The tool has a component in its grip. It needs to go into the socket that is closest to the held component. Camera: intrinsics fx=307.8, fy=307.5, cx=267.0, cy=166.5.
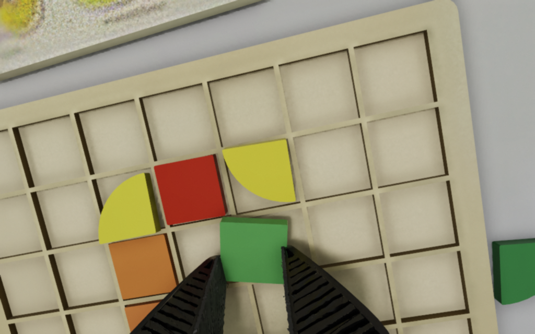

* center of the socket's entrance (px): (275, 244)
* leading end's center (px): (254, 247)
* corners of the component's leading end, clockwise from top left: (222, 216), (287, 219), (285, 277), (223, 273)
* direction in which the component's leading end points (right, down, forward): [0.06, -0.26, 0.96]
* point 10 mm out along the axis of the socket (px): (274, 253)
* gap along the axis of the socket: 6 mm
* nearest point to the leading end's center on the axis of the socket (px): (274, 250)
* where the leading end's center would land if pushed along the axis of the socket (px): (256, 242)
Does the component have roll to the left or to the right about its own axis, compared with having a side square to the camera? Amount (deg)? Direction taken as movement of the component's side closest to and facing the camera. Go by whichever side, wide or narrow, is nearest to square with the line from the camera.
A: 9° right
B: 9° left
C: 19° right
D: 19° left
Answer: B
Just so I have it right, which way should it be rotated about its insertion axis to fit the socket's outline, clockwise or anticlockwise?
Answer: Anticlockwise
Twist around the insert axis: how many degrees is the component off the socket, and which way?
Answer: 14°, clockwise
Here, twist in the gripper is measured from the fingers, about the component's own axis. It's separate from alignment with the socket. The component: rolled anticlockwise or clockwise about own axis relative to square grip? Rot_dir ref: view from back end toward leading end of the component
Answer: clockwise
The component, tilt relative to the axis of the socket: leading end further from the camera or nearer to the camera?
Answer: nearer
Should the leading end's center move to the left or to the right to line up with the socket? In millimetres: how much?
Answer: right, 8 mm
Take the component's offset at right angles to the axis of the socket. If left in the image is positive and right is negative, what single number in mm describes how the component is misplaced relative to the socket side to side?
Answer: +8 mm
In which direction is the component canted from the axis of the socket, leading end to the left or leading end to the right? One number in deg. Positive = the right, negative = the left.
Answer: -3
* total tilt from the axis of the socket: 9°
